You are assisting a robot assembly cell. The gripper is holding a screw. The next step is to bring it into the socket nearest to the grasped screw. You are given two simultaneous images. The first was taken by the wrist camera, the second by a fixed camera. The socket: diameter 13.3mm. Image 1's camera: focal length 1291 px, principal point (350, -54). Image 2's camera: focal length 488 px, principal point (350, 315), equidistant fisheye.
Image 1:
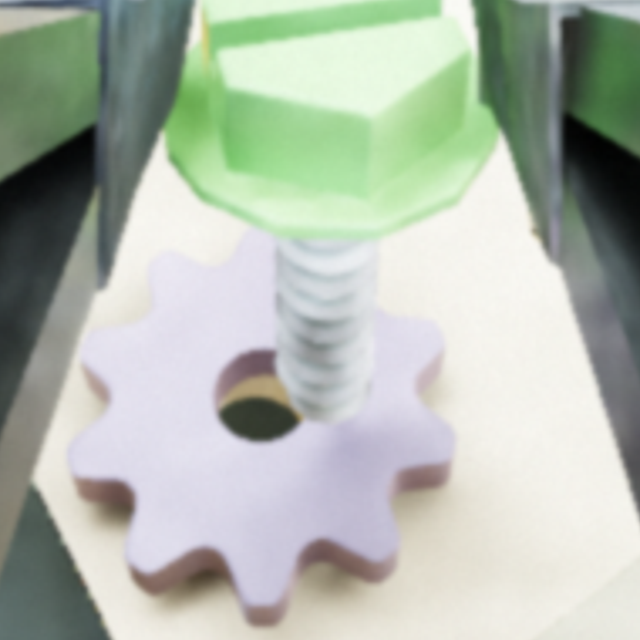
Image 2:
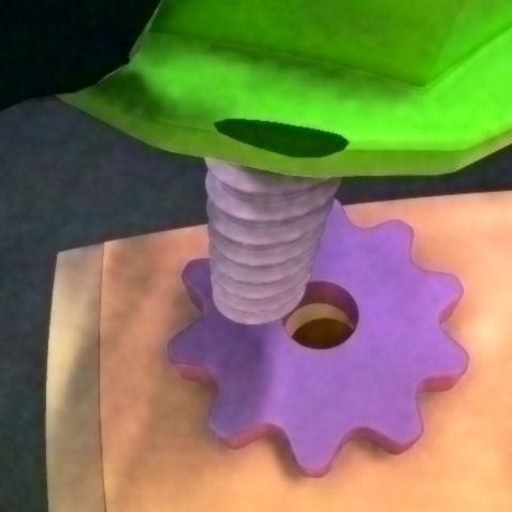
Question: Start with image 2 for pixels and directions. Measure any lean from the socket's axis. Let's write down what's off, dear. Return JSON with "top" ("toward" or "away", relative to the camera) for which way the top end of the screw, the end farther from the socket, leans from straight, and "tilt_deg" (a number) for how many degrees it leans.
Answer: {"top": "toward", "tilt_deg": 5}

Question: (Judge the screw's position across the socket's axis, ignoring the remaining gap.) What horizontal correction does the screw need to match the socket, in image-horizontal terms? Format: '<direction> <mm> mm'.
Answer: right 10.1 mm

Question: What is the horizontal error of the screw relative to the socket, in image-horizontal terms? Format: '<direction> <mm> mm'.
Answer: left 10.1 mm

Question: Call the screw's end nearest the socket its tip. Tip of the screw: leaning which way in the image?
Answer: Left

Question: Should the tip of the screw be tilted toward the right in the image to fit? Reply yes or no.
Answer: yes

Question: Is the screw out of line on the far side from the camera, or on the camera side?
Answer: On the camera side, 4.9 mm.

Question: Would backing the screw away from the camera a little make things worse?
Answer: No

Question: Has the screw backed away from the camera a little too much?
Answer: No
